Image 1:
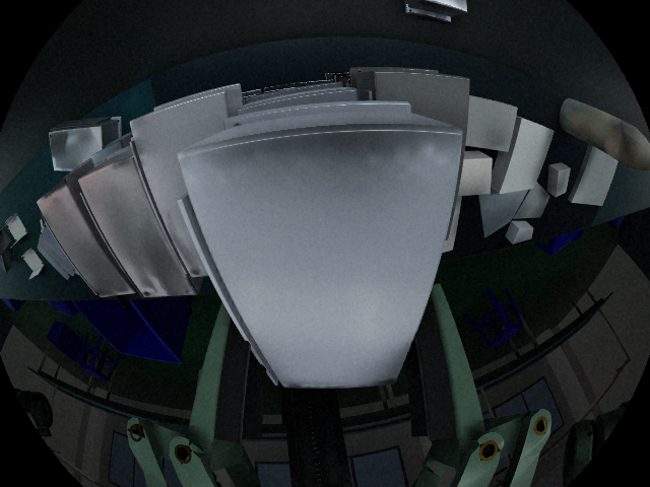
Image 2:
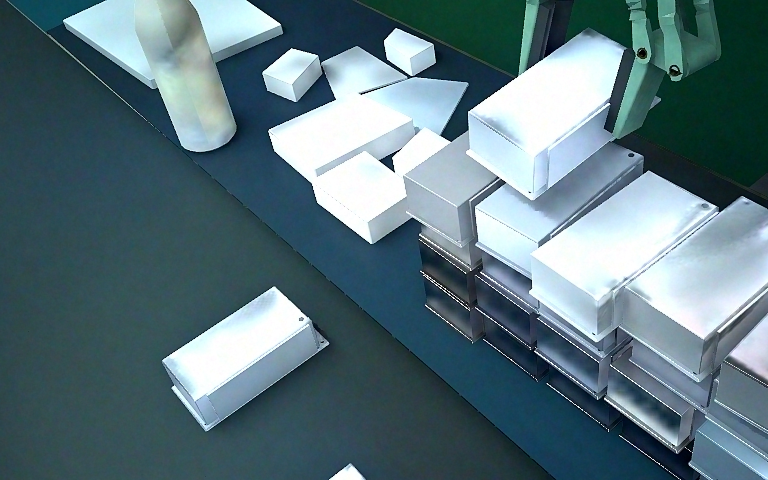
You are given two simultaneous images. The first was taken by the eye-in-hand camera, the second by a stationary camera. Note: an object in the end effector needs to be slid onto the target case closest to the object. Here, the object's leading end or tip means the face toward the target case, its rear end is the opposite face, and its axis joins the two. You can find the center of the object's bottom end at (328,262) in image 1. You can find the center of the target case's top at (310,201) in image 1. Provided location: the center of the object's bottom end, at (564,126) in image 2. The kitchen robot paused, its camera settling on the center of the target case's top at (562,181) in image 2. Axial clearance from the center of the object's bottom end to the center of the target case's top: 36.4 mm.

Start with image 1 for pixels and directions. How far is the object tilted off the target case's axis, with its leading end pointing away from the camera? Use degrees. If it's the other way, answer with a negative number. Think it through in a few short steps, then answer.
Leading end at (328,262)
30 mm back along its center line: (328,329)
If it were straight, that would be at (342,331)
The difference has a component of 3.6 px toward the camera
At about 1.7 px/mm, that's 3.6 / 1.7 = 2.1 mm
Its rear end leans asin(2.1 / 30) = 4° that way, so its leading end points away from the camera
So: 4

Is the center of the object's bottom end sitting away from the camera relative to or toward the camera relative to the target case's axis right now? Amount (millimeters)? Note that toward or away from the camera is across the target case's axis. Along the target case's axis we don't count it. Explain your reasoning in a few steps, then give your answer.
Image 1: leading end at (328,262), target case at (310,201)
Image 2: leading end at (564,126), target case at (562,181)
Let g be the gap along the axis, d the offset away from image 1's camera, and s the offset to the right in image 1
s ≈ 3.2 mm
In image 1 it looks 23.0 mm out along the axis: 0.48 g + 0.88 d - 0.03 s = 23.0
In image 2 it looks 32.3 mm out along the axis: 0.76 g + 0.5 d + 0.41 s = 32.3
Solving: g = 36.7 mm, d = 6.2 mm
So: Away, 6.2 mm

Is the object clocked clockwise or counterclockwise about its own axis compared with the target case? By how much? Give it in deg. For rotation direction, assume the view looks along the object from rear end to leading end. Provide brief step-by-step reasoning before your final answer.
Across its leading end, its midline runs from (260,265) to (399,257)
Matched to the target case, that would run from (261,267) to (399,255)
So it's rolled about 3° clockwise
So: Clockwise, 3 deg

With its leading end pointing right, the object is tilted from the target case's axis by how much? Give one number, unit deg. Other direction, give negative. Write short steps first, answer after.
Leading end at (328,262)
30 mm back along its center line: (328,329)
If it were straight, that would be at (342,331)
The difference has a component of 13.9 px left
At about 3.51 px/mm, that's 13.9 / 3.51 = 4.0 mm
Its rear end leans asin(4.0 / 30) = 8° that way, so its leading end points right
So: 8
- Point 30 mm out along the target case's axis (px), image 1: (316,239)
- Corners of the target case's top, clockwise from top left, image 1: (226,111), (357,88), (366,265), (280,280)
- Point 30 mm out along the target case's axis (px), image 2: (561,142)
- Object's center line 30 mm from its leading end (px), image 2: (567,87)
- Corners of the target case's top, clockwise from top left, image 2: (473,205), (579,126), (648,156), (542,244)
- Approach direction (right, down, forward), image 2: [0.15, 0.72, 0.68]
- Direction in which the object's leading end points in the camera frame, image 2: [0.12, 0.61, 0.78]
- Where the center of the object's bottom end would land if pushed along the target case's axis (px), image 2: (564,173)
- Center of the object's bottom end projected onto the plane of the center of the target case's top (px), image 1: (318,212)

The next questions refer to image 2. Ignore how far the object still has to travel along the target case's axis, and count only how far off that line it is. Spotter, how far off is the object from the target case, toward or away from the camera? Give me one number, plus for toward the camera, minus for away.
-7.1 mm
